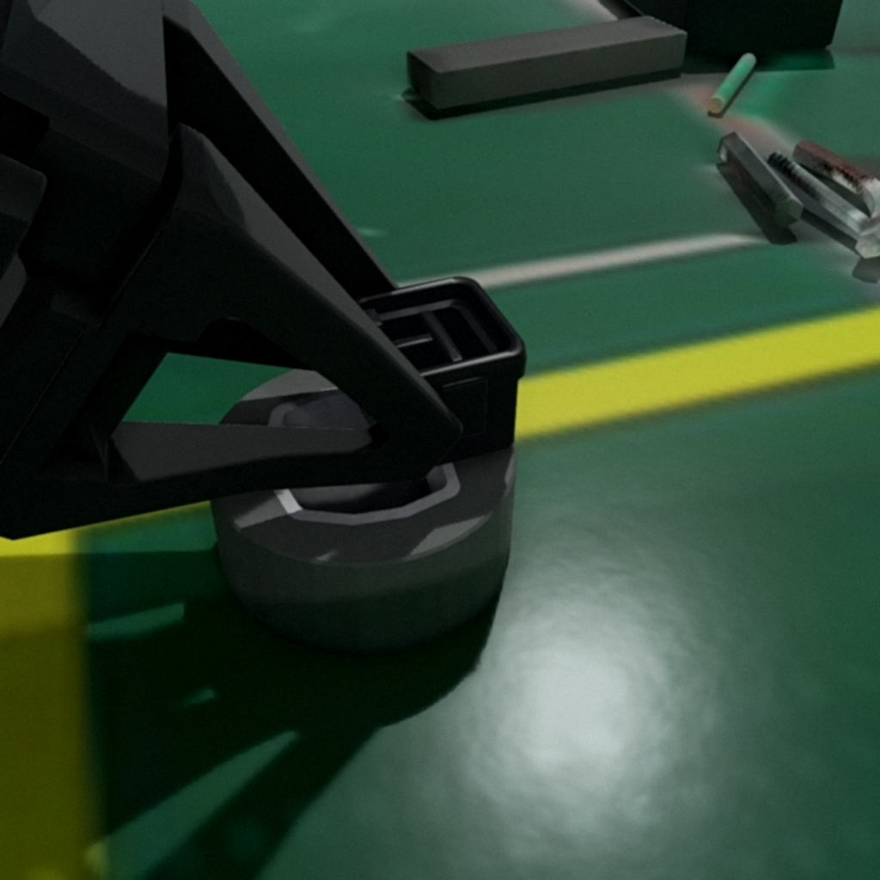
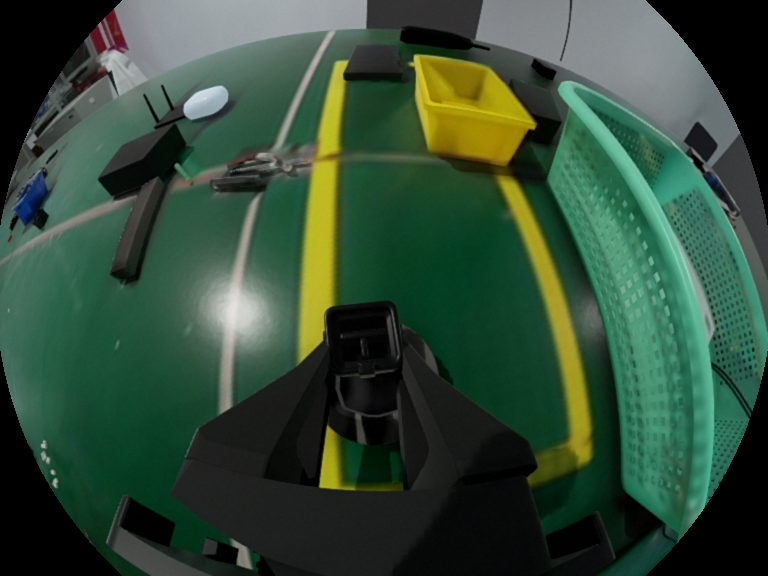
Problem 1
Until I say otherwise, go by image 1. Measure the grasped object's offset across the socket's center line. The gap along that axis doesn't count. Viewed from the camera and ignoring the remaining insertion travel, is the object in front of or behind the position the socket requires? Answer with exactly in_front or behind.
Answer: behind
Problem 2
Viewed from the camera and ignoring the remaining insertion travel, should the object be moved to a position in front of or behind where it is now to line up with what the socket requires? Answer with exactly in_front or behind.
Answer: in_front
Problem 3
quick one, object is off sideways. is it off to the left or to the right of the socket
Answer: to the right
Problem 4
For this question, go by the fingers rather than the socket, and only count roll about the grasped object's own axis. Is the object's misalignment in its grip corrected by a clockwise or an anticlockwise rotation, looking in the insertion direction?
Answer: Clockwise
